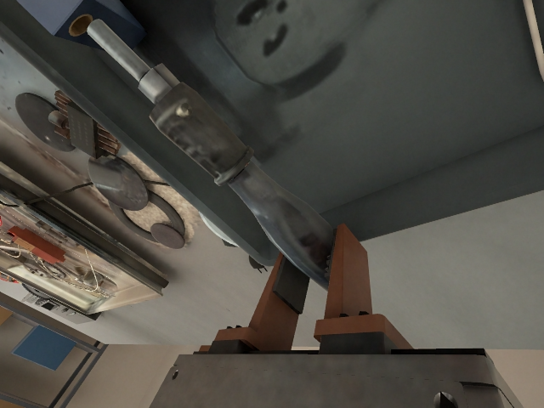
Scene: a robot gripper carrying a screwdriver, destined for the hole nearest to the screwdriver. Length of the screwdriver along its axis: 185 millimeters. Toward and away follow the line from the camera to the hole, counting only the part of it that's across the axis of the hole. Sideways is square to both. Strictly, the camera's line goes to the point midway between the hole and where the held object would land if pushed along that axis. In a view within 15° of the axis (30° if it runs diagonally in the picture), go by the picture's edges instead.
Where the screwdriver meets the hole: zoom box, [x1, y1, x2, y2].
[70, 0, 180, 110]
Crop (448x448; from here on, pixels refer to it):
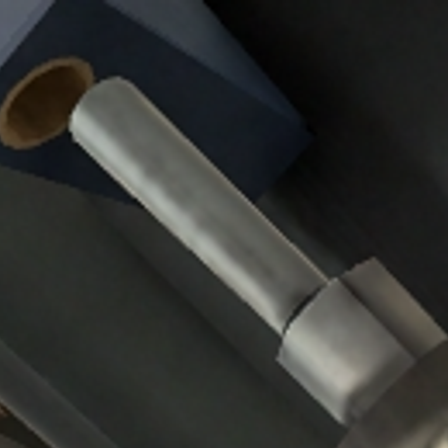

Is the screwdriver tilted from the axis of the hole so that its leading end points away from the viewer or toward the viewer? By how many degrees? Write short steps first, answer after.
If it were straight, the screwdriver would be seen about 67° from end-on
It's seen about 67° from end-on
Its back end leans 67 - 67 = 0°
Final answer: 0°

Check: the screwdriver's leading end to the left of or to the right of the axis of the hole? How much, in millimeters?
3.4 mm right

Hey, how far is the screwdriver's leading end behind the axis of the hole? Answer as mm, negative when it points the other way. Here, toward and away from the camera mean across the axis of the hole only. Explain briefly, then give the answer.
Leading end at [96, 105], hole at [46, 104]
Gap along the axis ≈ 4.3 mm
Pushed straight in, it lands at [55, 61]
Its miss has a component of 25.6 px toward the viewer
Scale that way ≈ 6.26 px/mm
Offset = 25.6 / 6.26 = 4.1 mm
Final answer: -4.1

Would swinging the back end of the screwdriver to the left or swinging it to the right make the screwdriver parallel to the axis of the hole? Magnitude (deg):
1° left

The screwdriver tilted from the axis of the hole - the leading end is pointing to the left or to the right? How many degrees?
1° left
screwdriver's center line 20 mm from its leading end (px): [275, 288]
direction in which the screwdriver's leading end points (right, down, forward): [-0.64, -0.66, -0.40]
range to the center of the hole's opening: 14.2 cm
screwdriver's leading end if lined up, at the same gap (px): [86, 145]
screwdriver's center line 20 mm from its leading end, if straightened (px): [272, 291]
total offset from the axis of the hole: 5.3 mm
